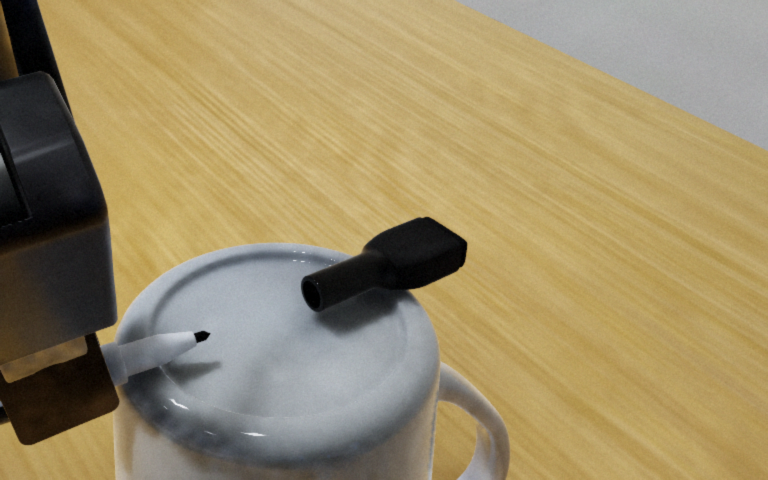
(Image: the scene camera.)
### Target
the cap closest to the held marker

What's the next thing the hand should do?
Swing the held marker's rear end 5° down in the image and 10° towards the camera, pivoting on its leading end. Shift the held marker 0.9 mm down in the image and 2.2 mm towards the camera. Then guide it straight in.
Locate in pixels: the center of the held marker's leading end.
(210,333)
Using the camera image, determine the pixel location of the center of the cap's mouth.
(311,294)
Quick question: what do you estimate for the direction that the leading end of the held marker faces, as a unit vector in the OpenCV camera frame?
[0.87, -0.26, 0.41]
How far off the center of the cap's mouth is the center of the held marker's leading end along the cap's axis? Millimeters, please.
27.8 mm
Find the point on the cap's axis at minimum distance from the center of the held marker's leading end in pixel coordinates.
(215,335)
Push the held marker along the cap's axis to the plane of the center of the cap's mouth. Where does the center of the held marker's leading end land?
(306,293)
